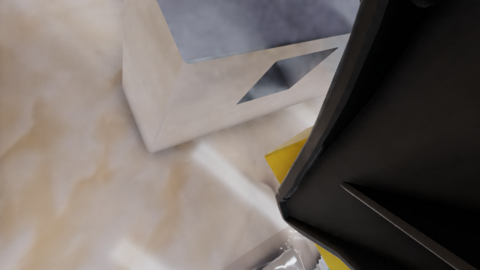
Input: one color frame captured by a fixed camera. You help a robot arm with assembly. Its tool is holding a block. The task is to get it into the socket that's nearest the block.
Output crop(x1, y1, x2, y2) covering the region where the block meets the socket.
crop(180, 0, 360, 180)
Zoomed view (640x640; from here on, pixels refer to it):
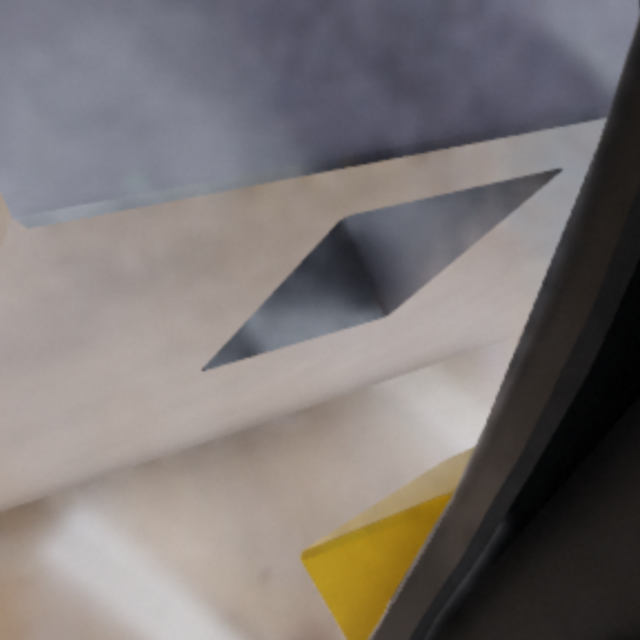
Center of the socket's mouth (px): x=369, y=276
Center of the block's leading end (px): x=444, y=473
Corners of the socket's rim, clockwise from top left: x=343, y=216, x=567, y=166, x=387, y=316, x=198, y=372
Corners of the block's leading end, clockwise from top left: x=293, y=555, x=442, y=460, x=618, y=380, x=448, y=493
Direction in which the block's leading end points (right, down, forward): [-0.50, -0.86, 0.03]
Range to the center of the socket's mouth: 9.7 cm
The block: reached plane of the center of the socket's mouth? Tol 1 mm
No
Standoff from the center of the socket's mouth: 20.2 mm
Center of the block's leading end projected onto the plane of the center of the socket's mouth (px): x=355, y=289
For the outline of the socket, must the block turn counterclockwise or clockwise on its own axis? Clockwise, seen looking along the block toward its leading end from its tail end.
Clockwise
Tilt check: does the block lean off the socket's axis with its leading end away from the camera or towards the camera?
Towards
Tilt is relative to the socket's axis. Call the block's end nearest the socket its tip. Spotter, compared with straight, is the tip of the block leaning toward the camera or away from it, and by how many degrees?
Toward the camera, 7°
